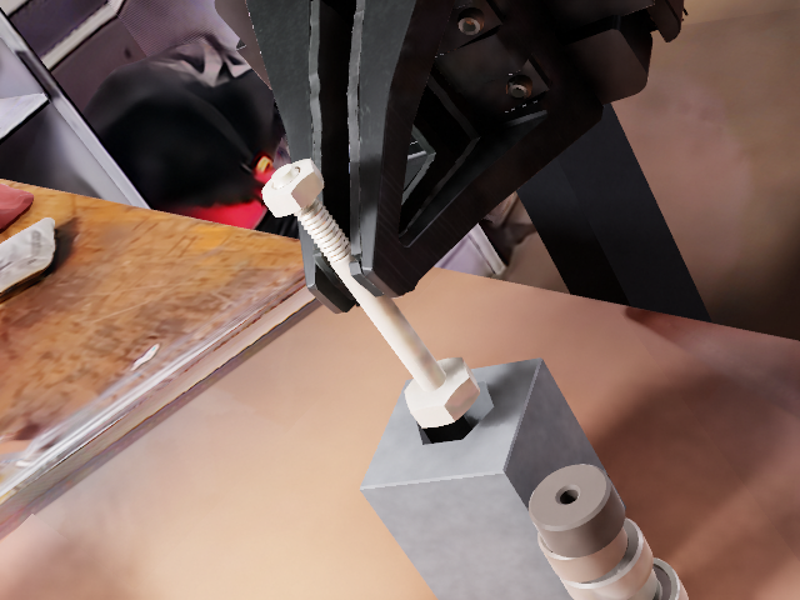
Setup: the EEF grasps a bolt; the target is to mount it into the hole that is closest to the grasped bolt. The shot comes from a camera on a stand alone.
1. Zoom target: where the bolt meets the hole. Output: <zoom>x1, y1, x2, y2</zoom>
<zoom>220, 160, 640, 580</zoom>
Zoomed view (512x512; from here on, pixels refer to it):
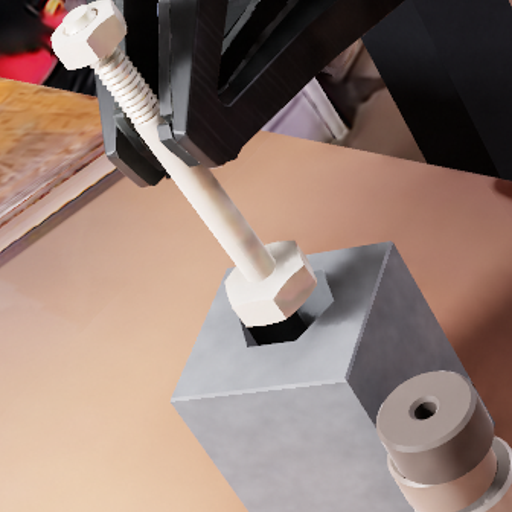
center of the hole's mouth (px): [285, 307]
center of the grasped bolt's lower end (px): [279, 295]
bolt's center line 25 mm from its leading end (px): [207, 196]
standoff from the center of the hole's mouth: 0.84 cm
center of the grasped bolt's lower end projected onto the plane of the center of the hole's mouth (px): [299, 327]
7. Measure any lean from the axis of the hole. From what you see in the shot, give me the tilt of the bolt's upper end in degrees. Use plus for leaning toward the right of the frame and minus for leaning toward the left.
-3°
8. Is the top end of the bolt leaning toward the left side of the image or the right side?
Left side
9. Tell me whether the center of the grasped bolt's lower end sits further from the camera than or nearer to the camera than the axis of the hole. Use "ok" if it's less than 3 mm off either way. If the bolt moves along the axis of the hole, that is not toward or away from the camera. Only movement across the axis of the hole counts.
nearer
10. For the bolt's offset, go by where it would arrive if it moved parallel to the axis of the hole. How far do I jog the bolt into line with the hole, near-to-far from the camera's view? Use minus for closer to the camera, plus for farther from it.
+7.7 mm
